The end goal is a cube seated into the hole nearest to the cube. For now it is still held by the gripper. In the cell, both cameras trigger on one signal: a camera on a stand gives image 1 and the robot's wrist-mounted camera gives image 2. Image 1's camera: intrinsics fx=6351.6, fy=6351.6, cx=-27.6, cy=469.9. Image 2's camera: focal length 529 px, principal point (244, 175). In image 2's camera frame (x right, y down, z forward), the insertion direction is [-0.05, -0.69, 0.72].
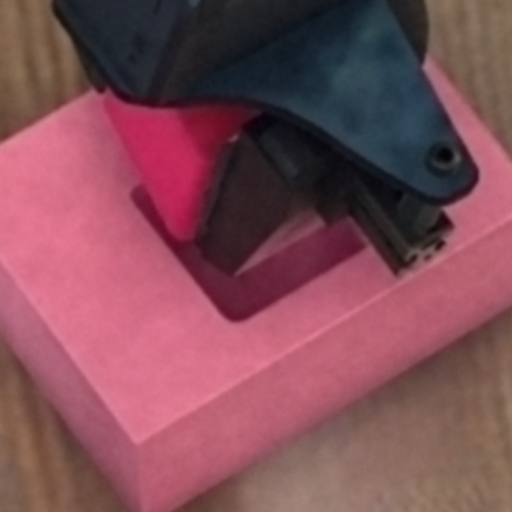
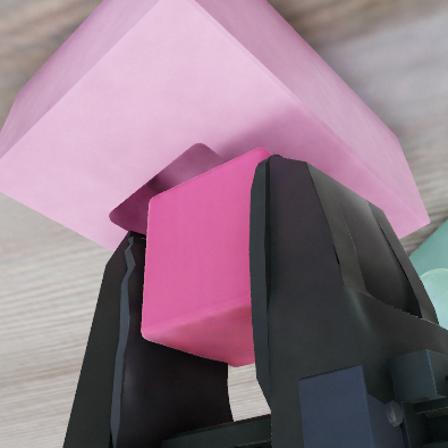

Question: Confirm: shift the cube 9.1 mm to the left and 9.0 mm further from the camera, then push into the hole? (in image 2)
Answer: Not yet. Swing the cube's tail end 12° nearer to the camera, pivoting on its leading end. Twist it 7° anticlockwise, as seen from its tail end. Then make that move, and push it straight in.
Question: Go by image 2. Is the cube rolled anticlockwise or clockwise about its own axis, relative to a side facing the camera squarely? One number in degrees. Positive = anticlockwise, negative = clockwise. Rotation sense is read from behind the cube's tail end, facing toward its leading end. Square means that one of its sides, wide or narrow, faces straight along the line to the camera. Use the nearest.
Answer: 33
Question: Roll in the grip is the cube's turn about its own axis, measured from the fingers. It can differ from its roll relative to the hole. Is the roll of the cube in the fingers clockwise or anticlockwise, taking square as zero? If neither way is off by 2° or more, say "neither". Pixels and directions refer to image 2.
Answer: clockwise
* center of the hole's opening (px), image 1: (258, 212)
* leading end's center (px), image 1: (215, 146)
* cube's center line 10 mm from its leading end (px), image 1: (225, 119)
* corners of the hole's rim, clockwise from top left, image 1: (126, 192), (287, 96), (392, 232), (229, 329)
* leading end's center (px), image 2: (243, 202)
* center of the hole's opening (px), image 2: (202, 216)
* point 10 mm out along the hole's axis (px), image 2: (202, 251)
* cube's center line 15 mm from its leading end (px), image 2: (247, 267)
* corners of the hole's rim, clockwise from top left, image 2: (101, 216), (199, 140), (301, 217), (205, 275)
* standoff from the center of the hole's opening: 4.3 mm
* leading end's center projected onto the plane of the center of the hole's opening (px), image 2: (242, 188)
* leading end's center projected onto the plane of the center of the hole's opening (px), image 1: (215, 158)
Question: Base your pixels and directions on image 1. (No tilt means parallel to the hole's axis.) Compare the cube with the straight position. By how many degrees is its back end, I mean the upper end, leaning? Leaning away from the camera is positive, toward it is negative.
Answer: -2°
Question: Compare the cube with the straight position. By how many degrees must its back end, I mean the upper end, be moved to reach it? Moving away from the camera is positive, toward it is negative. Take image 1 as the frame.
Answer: +2°
